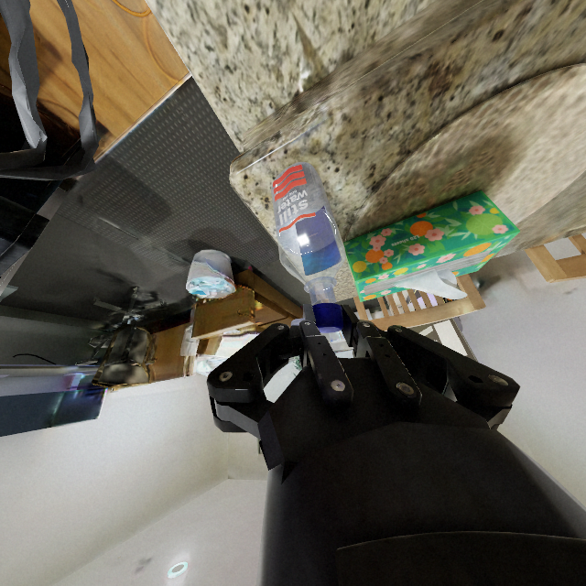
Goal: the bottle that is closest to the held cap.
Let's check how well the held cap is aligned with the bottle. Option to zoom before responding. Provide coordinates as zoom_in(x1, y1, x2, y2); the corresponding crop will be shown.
zoom_in(270, 260, 370, 360)
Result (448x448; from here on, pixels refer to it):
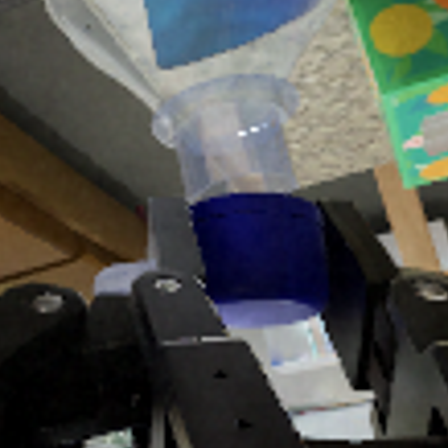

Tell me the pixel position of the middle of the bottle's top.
(243, 194)

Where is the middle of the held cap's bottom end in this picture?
(249, 217)

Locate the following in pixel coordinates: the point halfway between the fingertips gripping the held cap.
(244, 245)

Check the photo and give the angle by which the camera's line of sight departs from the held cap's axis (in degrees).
70

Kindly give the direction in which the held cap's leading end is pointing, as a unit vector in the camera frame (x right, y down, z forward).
[0.02, -0.90, 0.43]

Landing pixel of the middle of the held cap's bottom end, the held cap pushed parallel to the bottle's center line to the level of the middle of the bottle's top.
(245, 198)

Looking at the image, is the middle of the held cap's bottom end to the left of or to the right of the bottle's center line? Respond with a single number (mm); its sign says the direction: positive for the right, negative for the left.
0

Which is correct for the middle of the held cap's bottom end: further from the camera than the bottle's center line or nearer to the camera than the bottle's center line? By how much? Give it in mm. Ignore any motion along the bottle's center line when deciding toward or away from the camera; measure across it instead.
Unclear from this view: probably between 5 mm nearer and 6 mm further. A closer look or another angle would help.

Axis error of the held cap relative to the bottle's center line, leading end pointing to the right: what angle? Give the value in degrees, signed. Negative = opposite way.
+9

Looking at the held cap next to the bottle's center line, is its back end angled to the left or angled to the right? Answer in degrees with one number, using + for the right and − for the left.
-9
